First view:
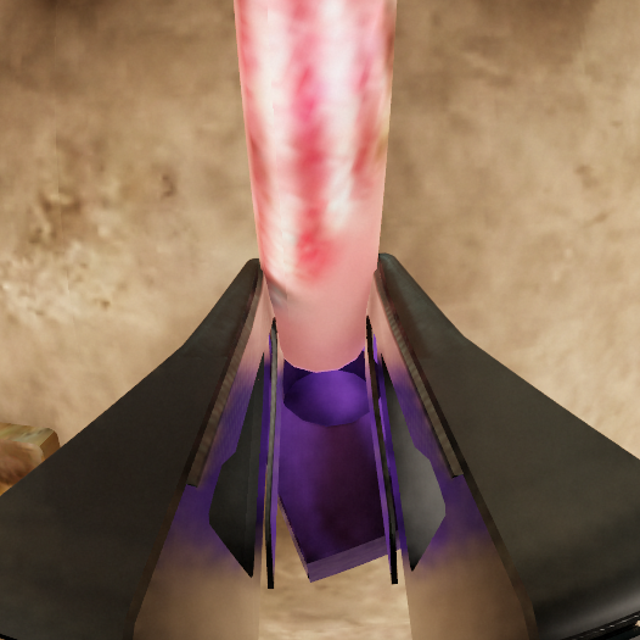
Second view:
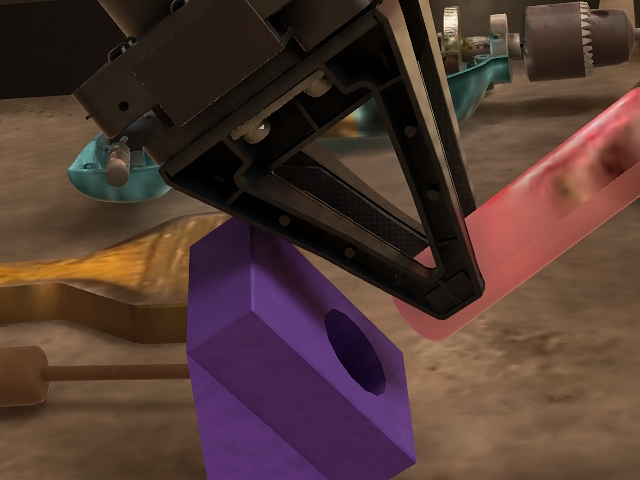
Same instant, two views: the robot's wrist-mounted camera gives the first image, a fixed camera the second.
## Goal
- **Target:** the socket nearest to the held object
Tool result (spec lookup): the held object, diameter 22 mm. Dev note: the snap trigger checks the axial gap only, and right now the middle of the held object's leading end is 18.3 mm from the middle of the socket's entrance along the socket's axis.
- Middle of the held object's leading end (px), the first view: (319, 336)
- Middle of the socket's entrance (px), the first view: (330, 381)
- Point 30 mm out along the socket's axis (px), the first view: (329, 300)
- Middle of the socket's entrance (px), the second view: (355, 351)
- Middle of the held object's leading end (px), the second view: (412, 312)
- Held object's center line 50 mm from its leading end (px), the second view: (563, 198)
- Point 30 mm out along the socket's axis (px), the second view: (448, 292)
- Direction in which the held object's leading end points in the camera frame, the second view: [-0.73, 0.58, 0.36]
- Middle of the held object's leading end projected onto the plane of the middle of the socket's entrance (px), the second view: (356, 348)
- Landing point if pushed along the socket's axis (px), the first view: (321, 382)

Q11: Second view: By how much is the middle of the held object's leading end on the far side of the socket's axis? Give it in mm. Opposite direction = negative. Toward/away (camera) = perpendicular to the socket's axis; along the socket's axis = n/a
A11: +2.2

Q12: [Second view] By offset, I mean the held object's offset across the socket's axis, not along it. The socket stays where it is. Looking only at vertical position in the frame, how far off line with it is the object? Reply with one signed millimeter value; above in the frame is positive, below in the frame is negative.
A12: +0.7 mm

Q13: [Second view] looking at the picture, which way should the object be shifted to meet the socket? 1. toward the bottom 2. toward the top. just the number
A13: 1

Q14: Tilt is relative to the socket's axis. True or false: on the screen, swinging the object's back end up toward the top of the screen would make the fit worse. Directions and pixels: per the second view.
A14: True

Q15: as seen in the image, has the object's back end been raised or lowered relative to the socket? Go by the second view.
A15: it's been raised.

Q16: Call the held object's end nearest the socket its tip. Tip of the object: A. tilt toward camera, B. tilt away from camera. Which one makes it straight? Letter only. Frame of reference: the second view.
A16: A
